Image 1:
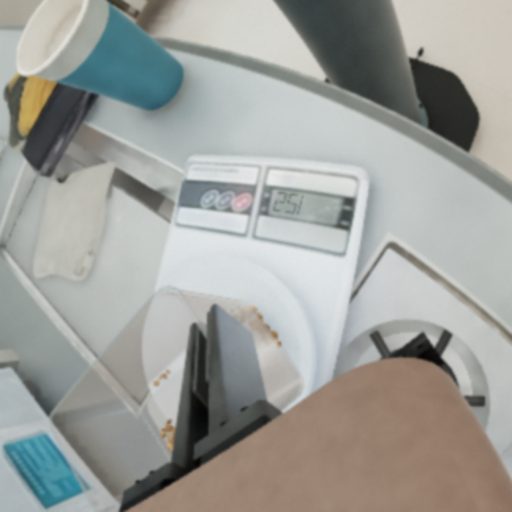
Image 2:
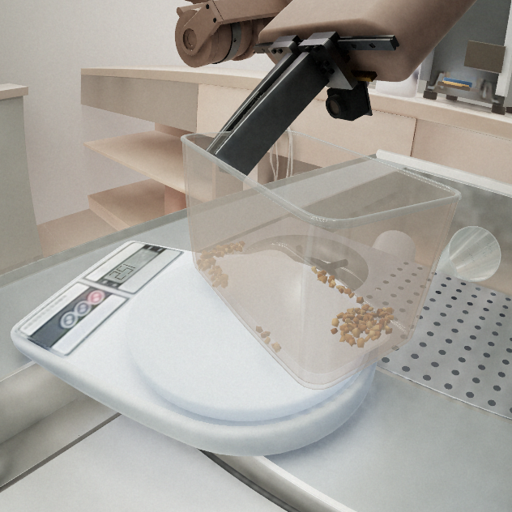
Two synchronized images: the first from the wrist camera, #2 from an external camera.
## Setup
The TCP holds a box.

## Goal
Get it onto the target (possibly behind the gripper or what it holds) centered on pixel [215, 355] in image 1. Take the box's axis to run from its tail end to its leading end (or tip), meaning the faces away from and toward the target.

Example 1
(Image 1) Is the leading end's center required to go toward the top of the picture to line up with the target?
Yes
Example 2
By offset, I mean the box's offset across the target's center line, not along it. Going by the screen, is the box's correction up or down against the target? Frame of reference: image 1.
The correction is up on the screen.
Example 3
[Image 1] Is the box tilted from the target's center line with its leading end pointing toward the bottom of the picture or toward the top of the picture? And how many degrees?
1 degree up
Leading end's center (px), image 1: (210, 394)
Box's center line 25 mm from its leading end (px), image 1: (189, 401)
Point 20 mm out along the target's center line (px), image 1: (199, 359)
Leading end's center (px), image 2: (289, 299)
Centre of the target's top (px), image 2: (245, 312)
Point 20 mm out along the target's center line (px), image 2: (244, 282)
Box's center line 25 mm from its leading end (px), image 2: (292, 260)
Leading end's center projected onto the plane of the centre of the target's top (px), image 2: (289, 313)
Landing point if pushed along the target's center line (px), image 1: (218, 391)
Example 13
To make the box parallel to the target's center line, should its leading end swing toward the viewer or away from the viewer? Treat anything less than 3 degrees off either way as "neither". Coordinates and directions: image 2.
neither
